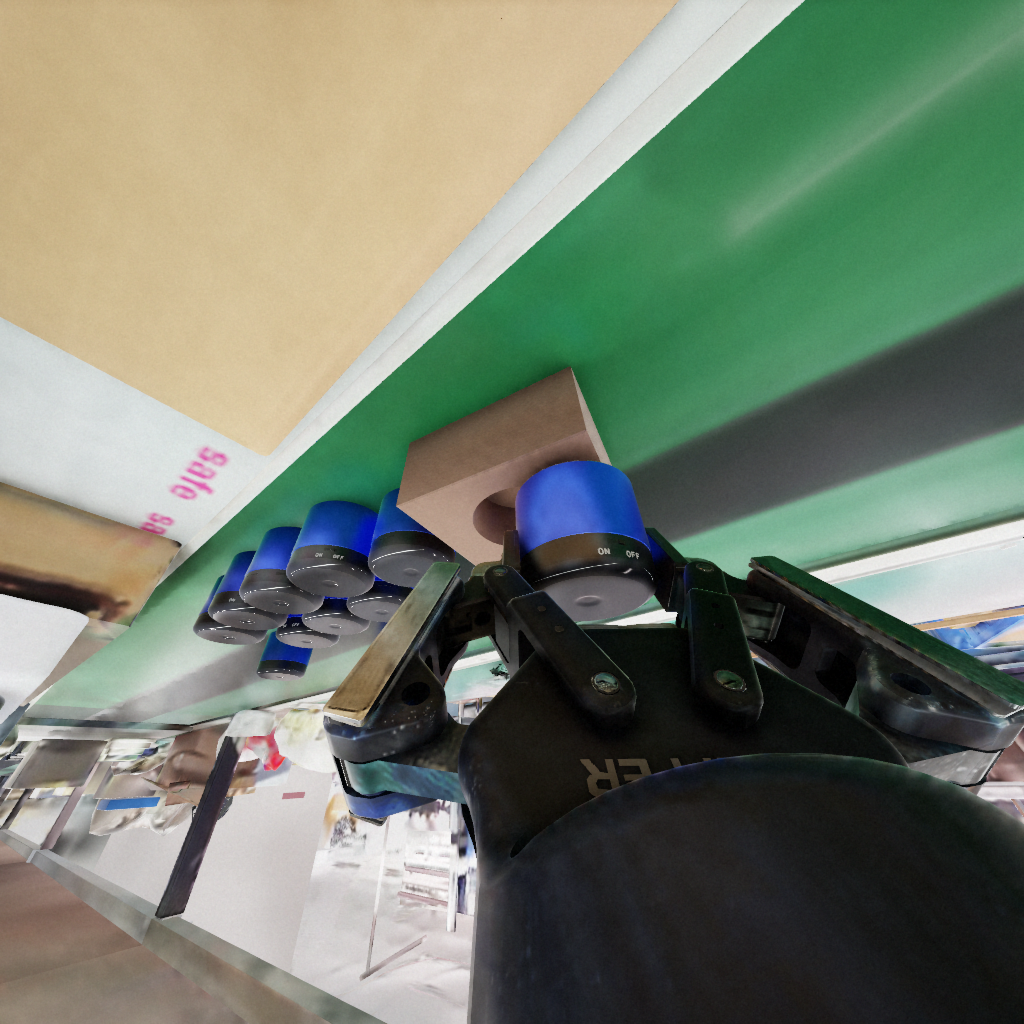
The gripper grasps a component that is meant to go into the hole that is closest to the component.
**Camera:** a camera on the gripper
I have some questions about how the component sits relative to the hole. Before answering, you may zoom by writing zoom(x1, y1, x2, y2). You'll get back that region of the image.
zoom(430, 290, 870, 730)
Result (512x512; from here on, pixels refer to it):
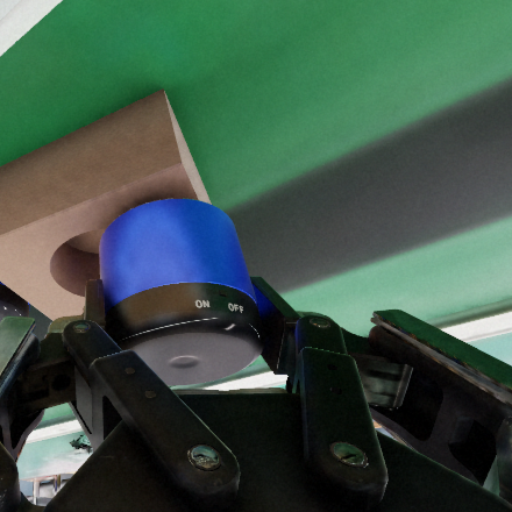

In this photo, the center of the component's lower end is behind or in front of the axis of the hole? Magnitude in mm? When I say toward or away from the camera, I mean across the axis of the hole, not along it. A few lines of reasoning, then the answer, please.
Leading end at (166, 245), hole at (110, 268)
Gap along the axis ≈ 5.6 mm
Pushed straight in, it lands at (164, 236)
Its miss has a component of 25.4 px toward the viewer
Scale that way ≈ 1.28 px/mm
Offset = 25.4 / 1.28 = 19.8 mm
So: in front, 19.8 mm

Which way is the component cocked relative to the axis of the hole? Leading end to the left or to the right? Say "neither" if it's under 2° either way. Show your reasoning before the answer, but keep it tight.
Leading end at (166, 245)
50 mm back along its center line: (182, 352)
If it were straight, that would be at (185, 352)
The difference has a component of 2.5 px to the left
At about 2.77 px/mm, that's 2.5 / 2.77 = 0.9 mm
Its back end leans asin(0.9 / 50) = 1° that way, so its leading end points to the right
So: neither
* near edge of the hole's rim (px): (101, 228)
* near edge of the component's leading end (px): (165, 197)
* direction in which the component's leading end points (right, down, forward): [-0.01, -0.80, 0.60]
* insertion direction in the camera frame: [-0.03, -0.80, 0.60]
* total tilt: 1°
